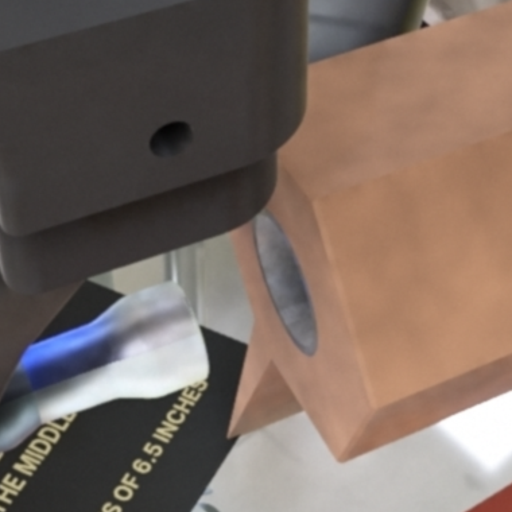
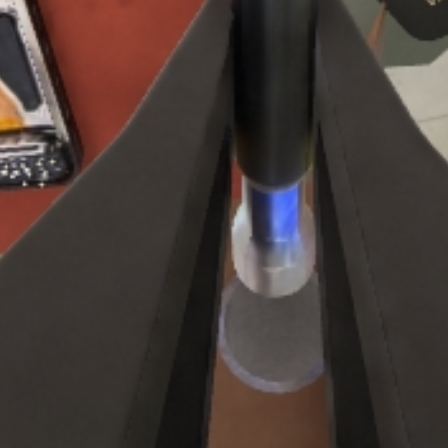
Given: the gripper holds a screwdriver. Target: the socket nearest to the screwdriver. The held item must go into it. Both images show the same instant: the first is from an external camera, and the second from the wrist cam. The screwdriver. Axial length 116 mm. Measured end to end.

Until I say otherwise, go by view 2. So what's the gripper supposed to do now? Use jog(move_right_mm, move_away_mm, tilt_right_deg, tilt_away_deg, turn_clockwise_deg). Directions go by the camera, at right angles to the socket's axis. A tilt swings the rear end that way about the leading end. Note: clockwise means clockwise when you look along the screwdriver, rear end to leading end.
jog(0.5, -1.8, 0, 0, 0)

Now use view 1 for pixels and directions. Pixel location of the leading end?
(190,328)

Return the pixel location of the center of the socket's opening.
(283,280)

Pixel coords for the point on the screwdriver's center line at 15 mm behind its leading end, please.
(68,373)

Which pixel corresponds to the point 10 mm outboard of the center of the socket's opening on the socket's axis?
(206,308)

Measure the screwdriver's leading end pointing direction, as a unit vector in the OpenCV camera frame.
[0.89, -0.29, 0.34]

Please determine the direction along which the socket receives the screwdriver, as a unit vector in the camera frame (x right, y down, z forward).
[0.89, -0.29, 0.34]

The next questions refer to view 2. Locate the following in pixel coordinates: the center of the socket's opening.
(278,320)

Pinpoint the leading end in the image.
(274,256)

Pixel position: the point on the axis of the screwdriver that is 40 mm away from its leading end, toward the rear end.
(273,57)

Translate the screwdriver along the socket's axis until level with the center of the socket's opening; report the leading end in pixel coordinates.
(274,307)

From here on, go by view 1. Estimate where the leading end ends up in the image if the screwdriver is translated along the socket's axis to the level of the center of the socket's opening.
(285,293)

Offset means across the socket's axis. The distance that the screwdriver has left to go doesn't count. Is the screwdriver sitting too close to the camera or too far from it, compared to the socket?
Too far
